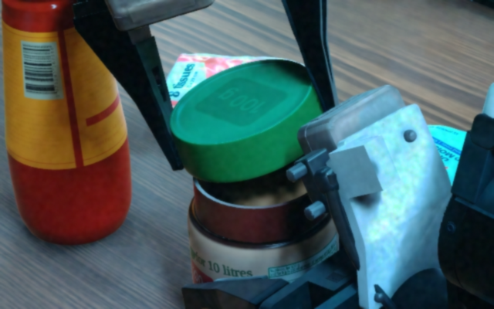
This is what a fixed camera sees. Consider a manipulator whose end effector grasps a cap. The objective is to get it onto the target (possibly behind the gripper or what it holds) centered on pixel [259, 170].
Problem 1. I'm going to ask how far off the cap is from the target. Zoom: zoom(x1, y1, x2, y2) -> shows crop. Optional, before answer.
zoom(130, 10, 360, 240)
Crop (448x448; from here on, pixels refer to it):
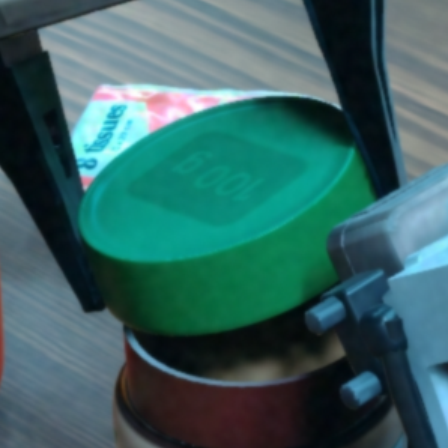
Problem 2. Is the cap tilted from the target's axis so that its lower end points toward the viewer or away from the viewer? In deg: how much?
Toward, 1°
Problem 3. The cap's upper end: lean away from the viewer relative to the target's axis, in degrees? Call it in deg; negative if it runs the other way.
1
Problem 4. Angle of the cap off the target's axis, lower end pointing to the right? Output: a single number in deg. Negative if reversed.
15
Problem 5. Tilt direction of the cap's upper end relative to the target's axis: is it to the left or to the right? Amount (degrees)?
Left, 15°
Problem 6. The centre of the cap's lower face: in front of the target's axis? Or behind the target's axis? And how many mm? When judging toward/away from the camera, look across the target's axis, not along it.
Behind, 11.5 mm
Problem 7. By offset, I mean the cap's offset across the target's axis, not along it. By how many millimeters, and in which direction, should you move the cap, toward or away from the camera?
11.5 mm toward the camera
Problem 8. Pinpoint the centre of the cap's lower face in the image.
[242, 247]
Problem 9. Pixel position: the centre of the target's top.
[253, 311]
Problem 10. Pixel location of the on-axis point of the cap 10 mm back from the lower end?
[229, 211]
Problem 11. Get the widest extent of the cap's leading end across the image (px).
298 px
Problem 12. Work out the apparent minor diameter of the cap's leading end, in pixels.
146 px
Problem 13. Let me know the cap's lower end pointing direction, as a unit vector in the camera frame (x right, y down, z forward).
[0.31, 0.81, 0.50]
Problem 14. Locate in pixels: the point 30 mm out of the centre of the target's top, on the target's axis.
[246, 197]
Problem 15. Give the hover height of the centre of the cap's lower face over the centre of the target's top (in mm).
10.0 mm
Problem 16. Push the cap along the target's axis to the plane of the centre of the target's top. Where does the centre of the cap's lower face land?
[245, 285]
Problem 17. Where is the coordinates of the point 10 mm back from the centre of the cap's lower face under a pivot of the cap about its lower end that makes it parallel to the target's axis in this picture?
[240, 209]
